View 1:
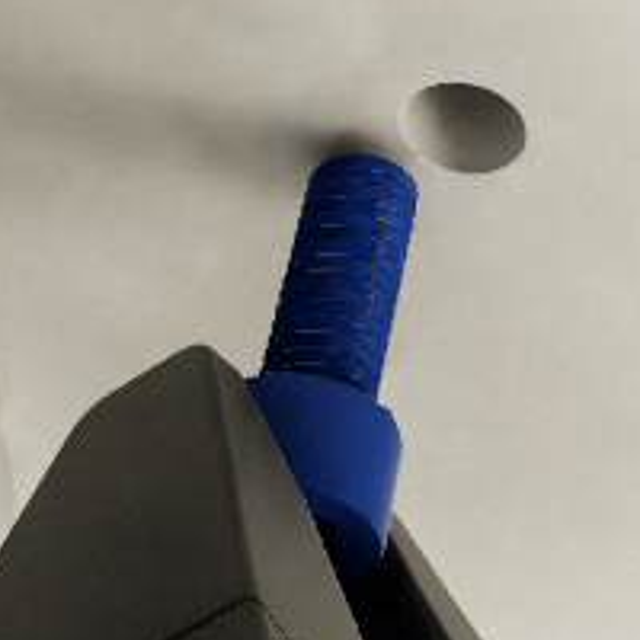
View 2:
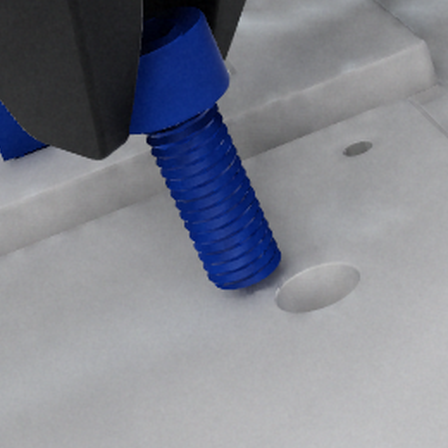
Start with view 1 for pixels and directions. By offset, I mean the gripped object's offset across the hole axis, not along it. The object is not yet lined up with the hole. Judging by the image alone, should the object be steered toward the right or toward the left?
Toward the right
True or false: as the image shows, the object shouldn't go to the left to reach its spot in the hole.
True
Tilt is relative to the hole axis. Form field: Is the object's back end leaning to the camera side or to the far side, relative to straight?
The back end leans 3° to the far side.
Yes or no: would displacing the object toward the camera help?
Yes
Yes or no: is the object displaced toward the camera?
No
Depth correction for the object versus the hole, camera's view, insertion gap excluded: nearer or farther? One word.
nearer
